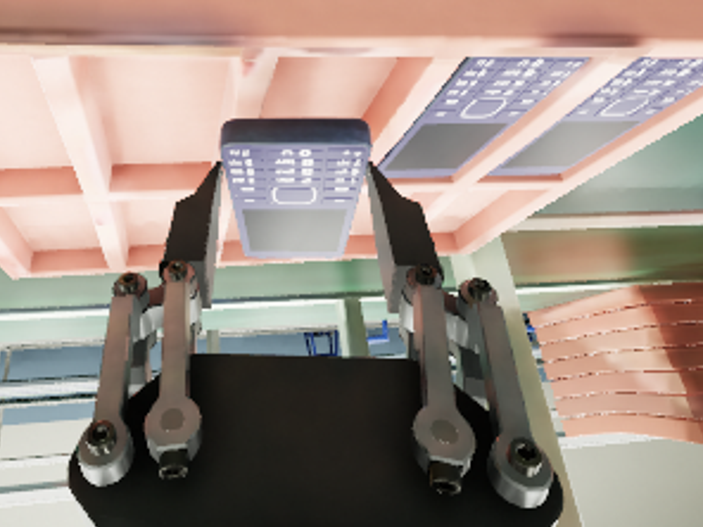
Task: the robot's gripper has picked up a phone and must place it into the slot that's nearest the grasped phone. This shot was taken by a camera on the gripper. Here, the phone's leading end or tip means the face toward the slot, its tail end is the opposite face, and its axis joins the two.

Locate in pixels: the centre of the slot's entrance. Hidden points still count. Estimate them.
[315, 137]
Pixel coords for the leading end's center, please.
[293, 187]
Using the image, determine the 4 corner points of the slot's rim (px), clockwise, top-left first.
[275, 54], [438, 56], [339, 187], [235, 190]
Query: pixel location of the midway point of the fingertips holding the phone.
[294, 166]
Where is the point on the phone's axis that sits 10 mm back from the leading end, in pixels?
[293, 207]
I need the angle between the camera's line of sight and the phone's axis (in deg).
66°
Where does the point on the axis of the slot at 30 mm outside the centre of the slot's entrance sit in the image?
[323, 195]
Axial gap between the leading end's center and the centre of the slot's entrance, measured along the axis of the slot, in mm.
25 mm
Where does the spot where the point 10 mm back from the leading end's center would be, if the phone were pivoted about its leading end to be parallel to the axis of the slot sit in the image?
[296, 208]
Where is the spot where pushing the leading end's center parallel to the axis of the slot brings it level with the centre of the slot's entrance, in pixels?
[287, 139]
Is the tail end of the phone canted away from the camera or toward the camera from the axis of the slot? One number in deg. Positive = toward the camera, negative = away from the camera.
4
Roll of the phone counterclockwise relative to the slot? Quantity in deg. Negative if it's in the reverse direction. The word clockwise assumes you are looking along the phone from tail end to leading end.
11
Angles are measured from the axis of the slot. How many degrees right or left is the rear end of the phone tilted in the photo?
5° left.
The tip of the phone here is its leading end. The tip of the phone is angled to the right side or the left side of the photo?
It is angled to the right side.
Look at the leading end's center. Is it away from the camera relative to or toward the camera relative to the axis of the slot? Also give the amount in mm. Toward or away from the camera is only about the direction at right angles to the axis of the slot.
Unclear from this view: somewhere between 11 mm toward and 1 mm away. A closer look or another angle would help.
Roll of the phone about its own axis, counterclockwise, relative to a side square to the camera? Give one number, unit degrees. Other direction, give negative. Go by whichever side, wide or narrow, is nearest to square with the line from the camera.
-1
